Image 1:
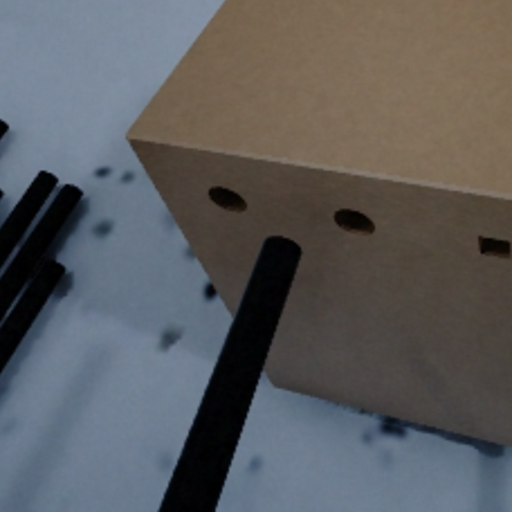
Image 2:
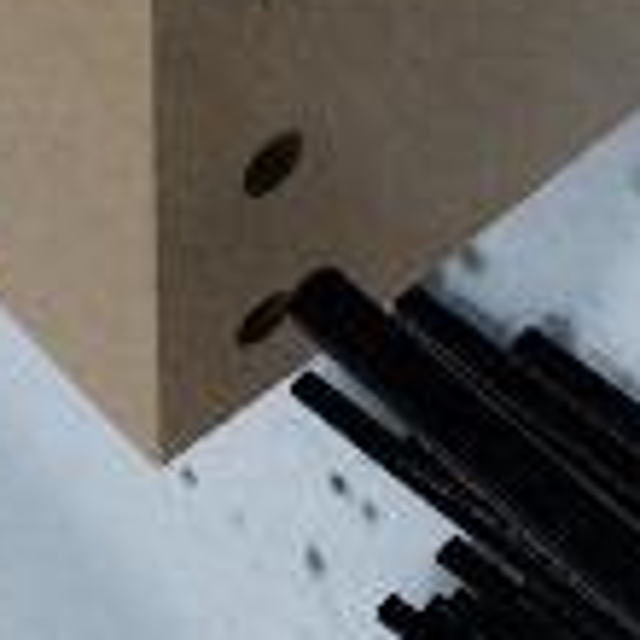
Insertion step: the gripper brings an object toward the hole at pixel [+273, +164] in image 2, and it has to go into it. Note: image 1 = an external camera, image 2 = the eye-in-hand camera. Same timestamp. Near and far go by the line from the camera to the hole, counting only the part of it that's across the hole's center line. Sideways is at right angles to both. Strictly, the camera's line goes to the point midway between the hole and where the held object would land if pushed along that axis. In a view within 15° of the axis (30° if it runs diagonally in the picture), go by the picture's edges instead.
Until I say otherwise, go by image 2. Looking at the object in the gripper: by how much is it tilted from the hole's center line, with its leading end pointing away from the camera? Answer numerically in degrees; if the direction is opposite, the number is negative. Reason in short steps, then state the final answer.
If it were straight, the object would be seen about 66° from end-on
It's seen about 58° from end-on
Its rear end leans 66 - 58 = 8° toward the camera, so its leading end points away from the camera
So: 8

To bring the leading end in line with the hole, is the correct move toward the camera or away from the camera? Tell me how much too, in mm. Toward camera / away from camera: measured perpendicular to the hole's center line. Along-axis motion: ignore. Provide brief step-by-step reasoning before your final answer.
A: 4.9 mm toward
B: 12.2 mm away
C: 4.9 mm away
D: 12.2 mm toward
Image 2: leading end at [313, 295], hole at [273, 164]
Image 1: leading end at [282, 248], hole at [354, 222]
Let g be the gap along the axis, d the offset away from image 2's camera, and s the offset downward in image 2
s ≈ 4.8 mm
In image 2 it looks 7.8 mm out along the axis: 0.89 g + 0.46 d - 0.01 s = 7.8
In image 1 it looks -6.8 mm across the axis (right is positive): -0.62 d - 0.78 s = -6.8
Solving: g = 6.3 mm, d = 4.9 mm
So: A
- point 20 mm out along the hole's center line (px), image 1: [291, 381]
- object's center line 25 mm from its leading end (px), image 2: [579, 528]
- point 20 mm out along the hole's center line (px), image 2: [495, 351]
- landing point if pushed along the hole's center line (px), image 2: [251, 239]
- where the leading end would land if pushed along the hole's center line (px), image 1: [302, 205]

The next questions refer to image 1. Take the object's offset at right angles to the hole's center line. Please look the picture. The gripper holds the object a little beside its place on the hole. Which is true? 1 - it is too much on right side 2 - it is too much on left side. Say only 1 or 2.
2

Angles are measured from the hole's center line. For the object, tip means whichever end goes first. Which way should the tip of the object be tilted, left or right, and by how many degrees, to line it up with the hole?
Right, 5 degrees

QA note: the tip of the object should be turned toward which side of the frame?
Right
